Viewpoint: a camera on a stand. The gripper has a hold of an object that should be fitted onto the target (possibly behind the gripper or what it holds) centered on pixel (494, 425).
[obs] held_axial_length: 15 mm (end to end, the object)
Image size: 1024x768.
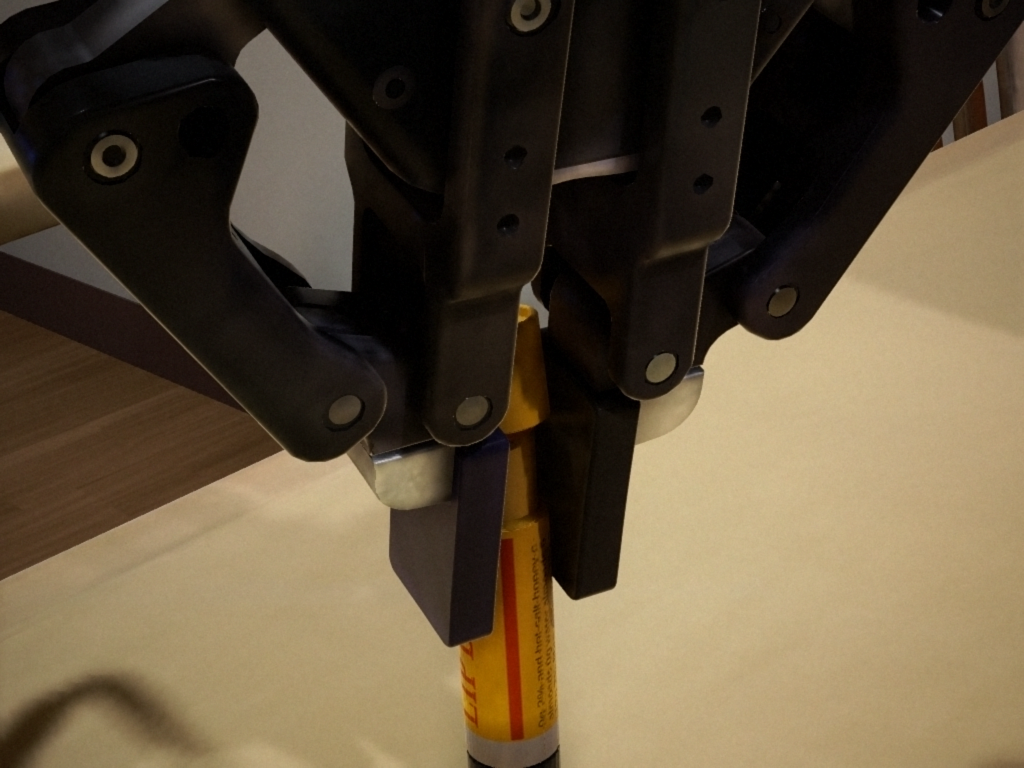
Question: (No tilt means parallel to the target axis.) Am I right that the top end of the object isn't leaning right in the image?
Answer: Yes
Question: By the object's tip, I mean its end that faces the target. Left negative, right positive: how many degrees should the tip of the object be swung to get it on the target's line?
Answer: -4°
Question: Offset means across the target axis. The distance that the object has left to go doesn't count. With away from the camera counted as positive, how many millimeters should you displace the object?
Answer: 3.1 mm
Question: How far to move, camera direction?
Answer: 3.1 mm away from the camera.
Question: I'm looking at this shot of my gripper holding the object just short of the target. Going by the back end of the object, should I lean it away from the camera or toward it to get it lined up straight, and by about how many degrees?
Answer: Toward the camera, 8°
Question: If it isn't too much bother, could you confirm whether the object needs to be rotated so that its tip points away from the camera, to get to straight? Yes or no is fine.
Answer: Yes
